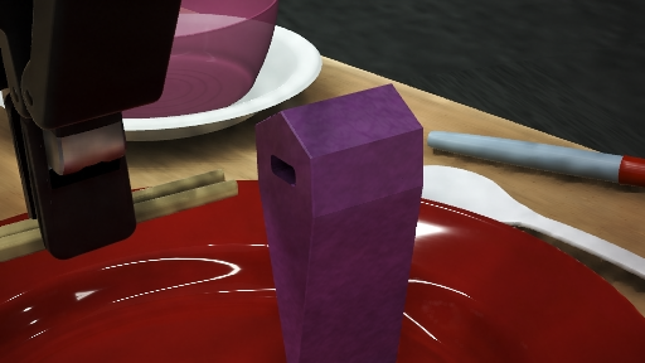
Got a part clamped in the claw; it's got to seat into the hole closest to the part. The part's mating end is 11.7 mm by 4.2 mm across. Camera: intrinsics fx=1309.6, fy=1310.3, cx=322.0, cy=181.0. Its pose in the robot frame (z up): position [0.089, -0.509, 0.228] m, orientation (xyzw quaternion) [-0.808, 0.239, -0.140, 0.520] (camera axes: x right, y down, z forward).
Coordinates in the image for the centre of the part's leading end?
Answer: (229, 181)
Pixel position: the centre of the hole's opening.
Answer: (283, 170)
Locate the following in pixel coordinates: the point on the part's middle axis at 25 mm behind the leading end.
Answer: (140, 206)
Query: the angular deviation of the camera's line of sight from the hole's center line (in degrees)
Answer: 63
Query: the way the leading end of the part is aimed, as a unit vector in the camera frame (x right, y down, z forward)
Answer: [0.87, -0.24, 0.43]
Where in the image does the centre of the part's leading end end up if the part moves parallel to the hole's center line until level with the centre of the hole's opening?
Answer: (290, 165)
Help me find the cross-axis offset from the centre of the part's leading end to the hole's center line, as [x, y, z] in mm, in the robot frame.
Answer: [0.0, 4.0, -3.0]
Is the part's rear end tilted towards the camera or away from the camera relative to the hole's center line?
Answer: away
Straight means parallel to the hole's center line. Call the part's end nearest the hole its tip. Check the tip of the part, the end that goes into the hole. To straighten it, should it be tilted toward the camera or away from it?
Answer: Away from it
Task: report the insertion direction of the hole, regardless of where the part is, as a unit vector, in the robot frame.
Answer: [1.00, 0.00, 0.00]
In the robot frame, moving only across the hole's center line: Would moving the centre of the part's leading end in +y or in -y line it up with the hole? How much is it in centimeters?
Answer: 0.40 cm +y
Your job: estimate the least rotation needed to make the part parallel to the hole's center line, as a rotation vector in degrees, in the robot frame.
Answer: [0, 1, 2]
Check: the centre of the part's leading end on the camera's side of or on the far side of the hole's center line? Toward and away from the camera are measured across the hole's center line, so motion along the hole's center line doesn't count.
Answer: camera's side
